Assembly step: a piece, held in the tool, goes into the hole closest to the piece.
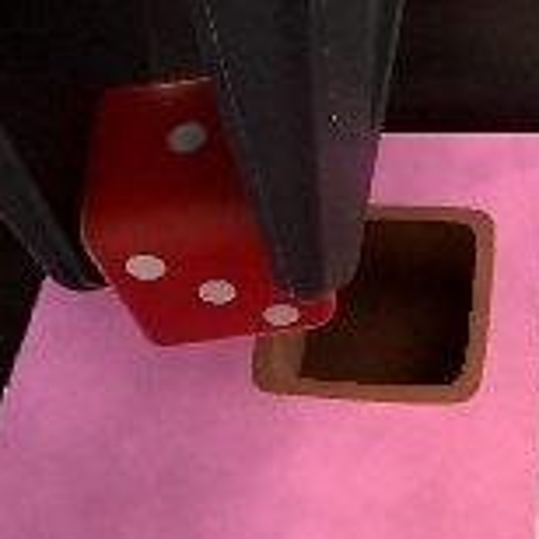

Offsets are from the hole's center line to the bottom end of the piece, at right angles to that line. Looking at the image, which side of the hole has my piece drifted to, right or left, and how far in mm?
Left, 9.6 mm
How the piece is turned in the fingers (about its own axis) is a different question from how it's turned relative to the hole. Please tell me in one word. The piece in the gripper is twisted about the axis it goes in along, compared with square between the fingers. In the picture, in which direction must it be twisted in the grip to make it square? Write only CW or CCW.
CW
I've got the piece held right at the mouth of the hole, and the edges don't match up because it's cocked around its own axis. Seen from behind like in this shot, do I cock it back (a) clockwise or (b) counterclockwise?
a
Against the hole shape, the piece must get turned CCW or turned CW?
CW
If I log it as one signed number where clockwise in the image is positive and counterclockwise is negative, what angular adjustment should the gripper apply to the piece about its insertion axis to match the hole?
12.8°
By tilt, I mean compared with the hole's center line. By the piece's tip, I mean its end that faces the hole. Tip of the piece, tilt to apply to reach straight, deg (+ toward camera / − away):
-2.6°
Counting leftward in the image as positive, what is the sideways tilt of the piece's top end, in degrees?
-1.9°
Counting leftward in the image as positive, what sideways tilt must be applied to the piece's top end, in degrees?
1.9°
